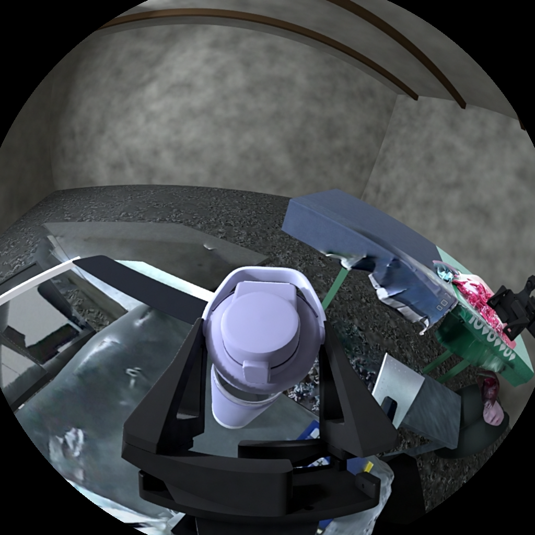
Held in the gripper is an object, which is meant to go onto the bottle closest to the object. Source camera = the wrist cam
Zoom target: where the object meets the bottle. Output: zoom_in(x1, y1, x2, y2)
zoom_in(180, 290, 370, 480)
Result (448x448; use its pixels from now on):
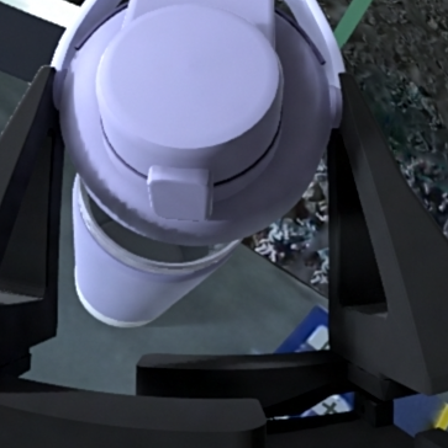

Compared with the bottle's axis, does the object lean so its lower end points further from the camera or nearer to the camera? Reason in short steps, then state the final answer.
Lower end at (196, 127)
30 mm back along its center line: (194, 65)
If it were straight, that would be at (223, 65)
The difference has a component of 8.8 px nearer to the camera
At about 3.32 px/mm, that's 8.8 / 3.32 = 2.7 mm
Its top leans asin(2.7 / 30) = 5° that way, so its lower end points further from the camera
So: further

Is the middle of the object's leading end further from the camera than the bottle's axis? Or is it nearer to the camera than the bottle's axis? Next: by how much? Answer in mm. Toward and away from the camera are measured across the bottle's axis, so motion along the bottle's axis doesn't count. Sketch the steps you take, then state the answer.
Lower end at (196, 127), bottle at (171, 180)
Gap along the axis ≈ 39.6 mm
Pushed straight on, it lands at (173, 180)
Its miss has a component of 0.7 px further from the camera
Scale that way ≈ 2.54 px/mm
Offset = 0.7 / 2.54 = 0.3 mm
So: 0.3 mm further

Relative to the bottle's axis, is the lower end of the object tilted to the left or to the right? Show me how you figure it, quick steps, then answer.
Lower end at (196, 127)
30 mm back along its center line: (194, 65)
If it were straight, that would be at (223, 65)
The difference has a component of 26.3 px to the left
At about 4.33 px/mm, that's 26.3 / 4.33 = 6.1 mm
Its top leans asin(6.1 / 30) = 12° that way, so its lower end points to the right
So: right

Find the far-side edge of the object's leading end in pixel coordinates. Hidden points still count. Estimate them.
(232, 37)

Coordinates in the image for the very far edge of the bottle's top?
(201, 111)

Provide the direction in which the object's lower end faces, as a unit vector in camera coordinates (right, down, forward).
[0.00, 0.77, 0.64]

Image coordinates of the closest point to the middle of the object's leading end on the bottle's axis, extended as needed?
(194, 127)
